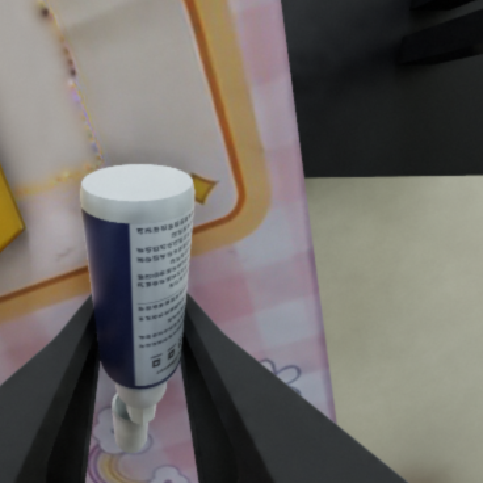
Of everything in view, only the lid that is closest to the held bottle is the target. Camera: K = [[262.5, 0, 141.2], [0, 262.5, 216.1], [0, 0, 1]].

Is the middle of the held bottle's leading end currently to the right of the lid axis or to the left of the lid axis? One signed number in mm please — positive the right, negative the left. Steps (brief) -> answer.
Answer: Leading end at (141, 408), lid at (130, 403)
Gap along the axis ≈ 5.0 mm
Pushed straight in, it lands at (141, 415)
Its miss has a component of 11.1 px to the right
Scale that way ≈ 2.07 px/mm
Offset = 11.1 / 2.07 = 5.4 mm
So: 5.4

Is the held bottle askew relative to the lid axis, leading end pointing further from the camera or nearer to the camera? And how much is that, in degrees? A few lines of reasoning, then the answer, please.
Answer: Leading end at (141, 408)
50 mm back along its center line: (140, 335)
If it were straight, that would be at (140, 319)
The difference has a component of 14.2 px nearer to the camera
At about 1.8 px/mm, that's 14.2 / 1.8 = 7.9 mm
Its back end leans asin(7.9 / 50) = 9° that way, so its leading end points further from the camera
So: 9 degrees further

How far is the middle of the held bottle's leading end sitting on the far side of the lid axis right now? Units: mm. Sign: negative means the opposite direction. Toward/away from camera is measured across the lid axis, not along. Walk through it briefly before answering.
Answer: Leading end at (141, 408), lid at (130, 403)
Gap along the axis ≈ 5.0 mm
Pushed straight in, it lands at (141, 415)
Its miss has a component of 12.6 px nearer to the camera
Scale that way ≈ 2.08 px/mm
Offset = 12.6 / 2.08 = 6.1 mm
So: -6.1

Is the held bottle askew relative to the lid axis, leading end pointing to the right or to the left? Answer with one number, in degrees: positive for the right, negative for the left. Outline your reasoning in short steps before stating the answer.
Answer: Leading end at (141, 408)
50 mm back along its center line: (140, 335)
If it were straight, that would be at (140, 319)
The difference has a component of 1.2 px to the left
At about 2.53 px/mm, that's 1.2 / 2.53 = 0.5 mm
Its back end leans asin(0.5 / 50) = 1° that way, so its leading end points to the right
So: 1

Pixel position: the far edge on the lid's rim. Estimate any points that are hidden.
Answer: (130, 389)

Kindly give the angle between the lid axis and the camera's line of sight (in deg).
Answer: 36

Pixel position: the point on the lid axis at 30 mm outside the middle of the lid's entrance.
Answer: (129, 356)

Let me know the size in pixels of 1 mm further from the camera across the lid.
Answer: 2.0

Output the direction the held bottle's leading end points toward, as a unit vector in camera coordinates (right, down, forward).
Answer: [0.01, 0.89, 0.46]
